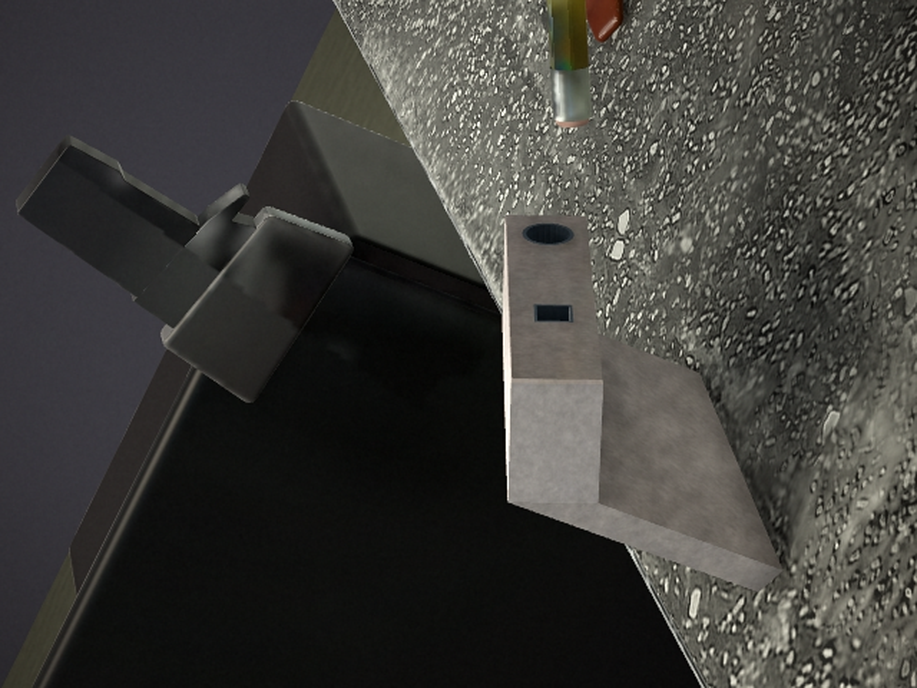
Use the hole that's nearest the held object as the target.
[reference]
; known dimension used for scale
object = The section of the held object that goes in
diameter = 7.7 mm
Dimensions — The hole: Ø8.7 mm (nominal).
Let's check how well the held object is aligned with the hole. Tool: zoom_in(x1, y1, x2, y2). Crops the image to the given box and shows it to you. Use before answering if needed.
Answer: zoom_in(430, 10, 700, 280)
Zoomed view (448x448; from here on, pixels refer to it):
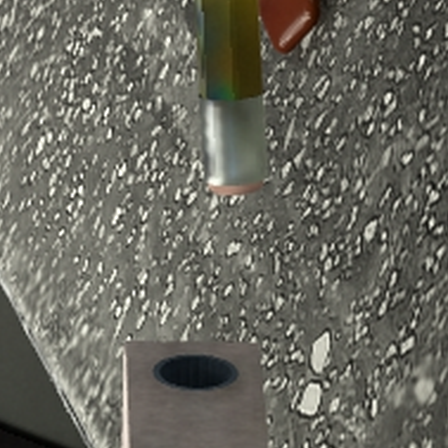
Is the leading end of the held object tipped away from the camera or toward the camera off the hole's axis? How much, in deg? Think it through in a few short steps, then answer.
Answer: If it were straight, the held object would be seen about 67° from end-on
It's seen about 76° from end-on
Its tail end leans 76 - 67 = 9° away from the camera, so its leading end points toward the camera
Answer: Toward, 9 degrees
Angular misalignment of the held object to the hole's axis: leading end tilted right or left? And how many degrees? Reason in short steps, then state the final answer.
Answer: Leading end at [236, 191]
10 mm back along its center line: [232, 106]
If it were straight, that would be at [239, 110]
The difference has a component of 7.3 px left
At about 8.63 px/mm, that's 7.3 / 8.63 = 0.8 mm
Its tail end leans asin(0.8 / 10) = 5° that way, so its leading end points right
Answer: Right, 5 degrees
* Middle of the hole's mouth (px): [195, 372]
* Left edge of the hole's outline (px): [158, 371]
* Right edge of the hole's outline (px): [232, 373]
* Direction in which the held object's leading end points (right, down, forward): [0.06, 0.95, 0.31]
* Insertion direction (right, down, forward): [-0.01, 0.89, 0.46]
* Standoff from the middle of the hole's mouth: 22.7 mm
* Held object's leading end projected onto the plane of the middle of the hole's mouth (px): [230, 368]
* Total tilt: 10 degrees
